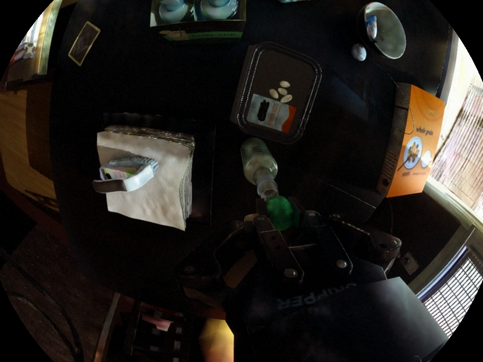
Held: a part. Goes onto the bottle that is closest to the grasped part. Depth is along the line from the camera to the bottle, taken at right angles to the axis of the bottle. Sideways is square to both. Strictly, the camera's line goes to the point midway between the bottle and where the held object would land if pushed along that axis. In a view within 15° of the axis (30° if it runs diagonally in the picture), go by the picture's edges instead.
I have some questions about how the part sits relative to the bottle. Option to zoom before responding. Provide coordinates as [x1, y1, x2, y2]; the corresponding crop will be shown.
[230, 150, 330, 250]
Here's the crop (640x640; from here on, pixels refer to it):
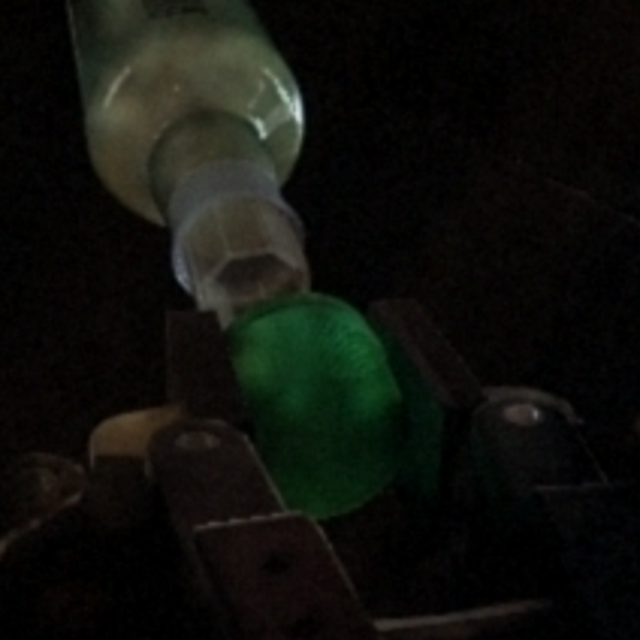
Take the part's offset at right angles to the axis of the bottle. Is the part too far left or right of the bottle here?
right
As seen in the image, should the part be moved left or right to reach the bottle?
Left
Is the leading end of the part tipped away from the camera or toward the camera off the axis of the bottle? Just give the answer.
away
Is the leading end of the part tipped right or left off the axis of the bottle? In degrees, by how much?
right, 1°
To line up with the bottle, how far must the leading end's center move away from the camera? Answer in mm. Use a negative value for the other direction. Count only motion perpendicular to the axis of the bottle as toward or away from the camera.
5.9
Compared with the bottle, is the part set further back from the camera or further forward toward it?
Further forward
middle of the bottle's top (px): (254, 297)
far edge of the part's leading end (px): (313, 426)
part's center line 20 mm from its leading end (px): (320, 448)
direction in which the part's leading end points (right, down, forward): [-0.02, -0.44, 0.90]
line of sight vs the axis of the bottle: 36°
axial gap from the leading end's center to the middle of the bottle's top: 27.3 mm
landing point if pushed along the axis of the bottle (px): (257, 266)
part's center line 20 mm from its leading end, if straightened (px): (324, 454)
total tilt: 3°
